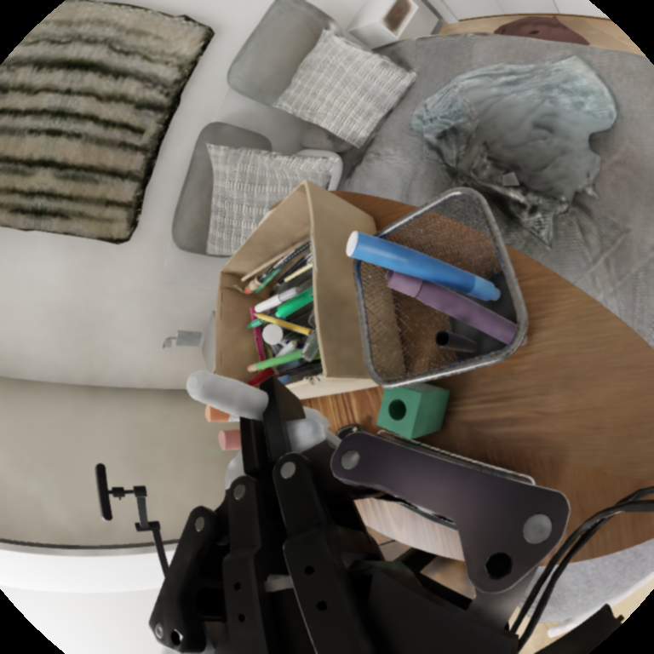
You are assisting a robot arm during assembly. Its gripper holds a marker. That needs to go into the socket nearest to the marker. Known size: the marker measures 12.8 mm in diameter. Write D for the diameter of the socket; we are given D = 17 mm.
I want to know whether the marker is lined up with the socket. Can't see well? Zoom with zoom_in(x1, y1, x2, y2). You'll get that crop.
zoom_in(280, 350, 410, 480)
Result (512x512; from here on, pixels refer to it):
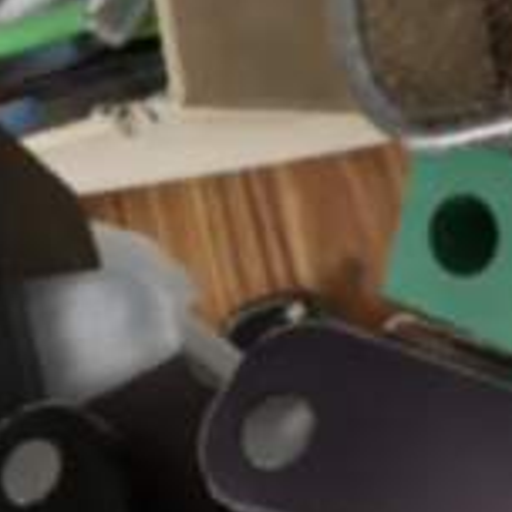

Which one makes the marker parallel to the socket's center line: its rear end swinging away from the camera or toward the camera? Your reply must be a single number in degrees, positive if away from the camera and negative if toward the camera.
29

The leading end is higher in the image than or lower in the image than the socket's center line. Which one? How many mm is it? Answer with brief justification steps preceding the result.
Leading end at (191, 296), socket at (462, 235)
Gap along the axis ≈ 71.9 mm
Pushed straight in, it lands at (462, 259)
Its miss has a component of 23.4 px down in the image
Scale that way ≈ 4.93 px/mm
Offset = 23.4 / 4.93 = 4.7 mm
=> lower, 4.7 mm

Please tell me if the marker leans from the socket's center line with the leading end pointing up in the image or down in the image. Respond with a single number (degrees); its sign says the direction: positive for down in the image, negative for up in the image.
8
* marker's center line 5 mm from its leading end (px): (180, 293)
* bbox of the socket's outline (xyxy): [428, 193, 498, 277]
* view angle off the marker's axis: 21°
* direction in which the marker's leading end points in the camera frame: [0.35, 0.40, 0.85]
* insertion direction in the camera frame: [0.75, 0.14, 0.65]
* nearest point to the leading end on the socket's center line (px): (192, 265)
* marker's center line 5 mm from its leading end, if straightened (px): (167, 298)
